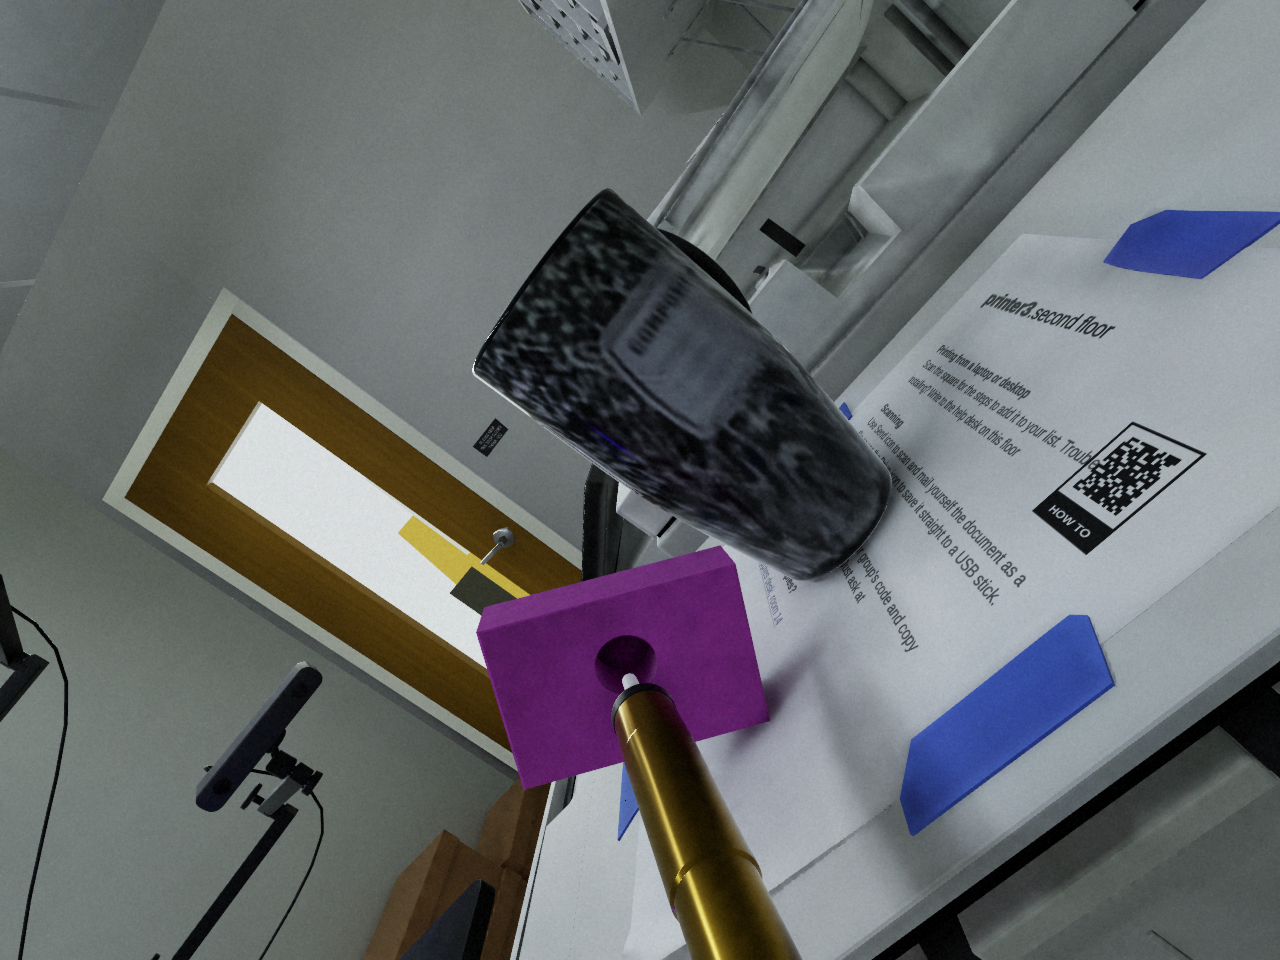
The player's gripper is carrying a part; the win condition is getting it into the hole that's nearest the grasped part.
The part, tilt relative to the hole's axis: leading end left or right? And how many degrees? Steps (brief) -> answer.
Leading end at (629, 680)
50 mm back along its center line: (666, 771)
If it were straight, that would be at (646, 768)
The difference has a component of 19.4 px right
At about 3.93 px/mm, that's 19.4 / 3.93 = 4.9 mm
Its tail end leans asin(4.9 / 50) = 6° that way, so its leading end points left
Final answer: left, 6 deg

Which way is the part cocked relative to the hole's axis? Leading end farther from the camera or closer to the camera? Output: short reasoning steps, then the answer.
If it were straight, the part would be seen about 26° from end-on
It's seen about 29° from end-on
Its tail end leans 29 - 26 = 3° farther from the camera, so its leading end points closer to the camera
Final answer: closer
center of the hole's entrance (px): (626, 665)
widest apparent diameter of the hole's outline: 63 px
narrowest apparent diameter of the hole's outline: 58 px
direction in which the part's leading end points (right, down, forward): [-0.21, -0.19, 0.96]
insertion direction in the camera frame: [-0.10, -0.17, 0.98]
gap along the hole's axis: 11.3 mm
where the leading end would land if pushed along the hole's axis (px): (626, 665)
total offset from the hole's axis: 0.1 mm
